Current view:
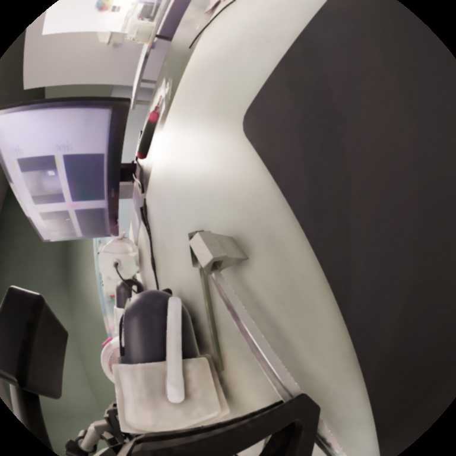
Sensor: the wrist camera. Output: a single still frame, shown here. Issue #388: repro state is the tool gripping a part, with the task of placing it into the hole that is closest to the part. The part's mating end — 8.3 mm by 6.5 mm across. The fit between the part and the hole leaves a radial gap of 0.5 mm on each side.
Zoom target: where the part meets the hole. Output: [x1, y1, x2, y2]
[170, 230, 270, 330]
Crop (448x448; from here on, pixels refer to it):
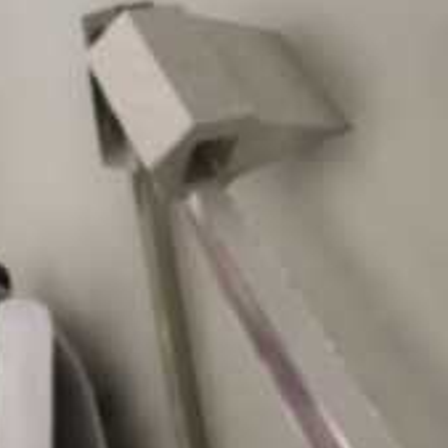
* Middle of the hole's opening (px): [209, 160]
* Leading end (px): [202, 198]
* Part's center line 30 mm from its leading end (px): [299, 363]
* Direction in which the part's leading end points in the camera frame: [-0.46, -0.61, 0.64]
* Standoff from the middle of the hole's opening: 0.9 mm
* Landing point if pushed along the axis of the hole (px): [199, 193]
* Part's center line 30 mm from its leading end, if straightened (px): [304, 361]
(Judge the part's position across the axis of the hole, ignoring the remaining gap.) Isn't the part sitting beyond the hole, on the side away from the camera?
Yes
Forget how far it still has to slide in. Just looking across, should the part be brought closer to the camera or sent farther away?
closer
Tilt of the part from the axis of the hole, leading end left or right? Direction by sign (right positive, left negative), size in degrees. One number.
1
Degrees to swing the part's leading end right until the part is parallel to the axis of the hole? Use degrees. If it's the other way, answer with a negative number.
-1
